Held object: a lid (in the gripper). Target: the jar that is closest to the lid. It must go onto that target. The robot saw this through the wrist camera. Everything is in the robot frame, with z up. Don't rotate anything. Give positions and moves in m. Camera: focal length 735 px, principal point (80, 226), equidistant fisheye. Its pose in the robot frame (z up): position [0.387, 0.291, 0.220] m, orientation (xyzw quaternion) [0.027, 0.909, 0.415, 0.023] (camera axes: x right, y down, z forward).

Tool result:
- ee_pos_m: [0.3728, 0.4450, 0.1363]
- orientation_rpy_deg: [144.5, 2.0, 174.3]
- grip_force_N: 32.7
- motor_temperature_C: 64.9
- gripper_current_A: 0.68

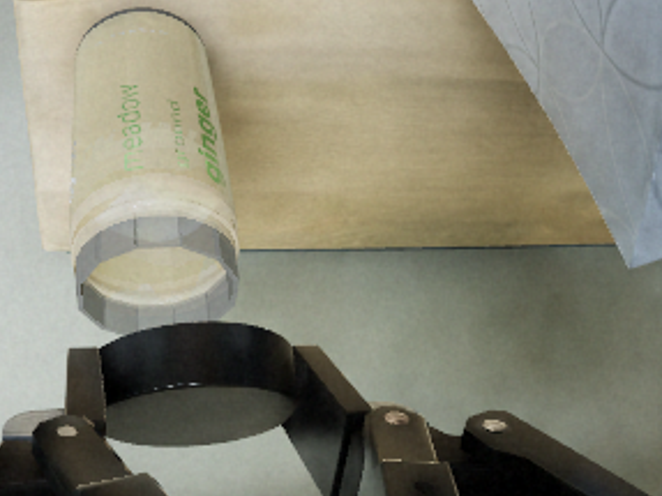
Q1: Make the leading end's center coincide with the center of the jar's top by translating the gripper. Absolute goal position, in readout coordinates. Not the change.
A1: [0.3797, 0.4478, 0.1141]
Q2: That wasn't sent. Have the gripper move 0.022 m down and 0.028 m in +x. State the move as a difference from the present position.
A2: [0.0280, 0.0000, -0.0220]
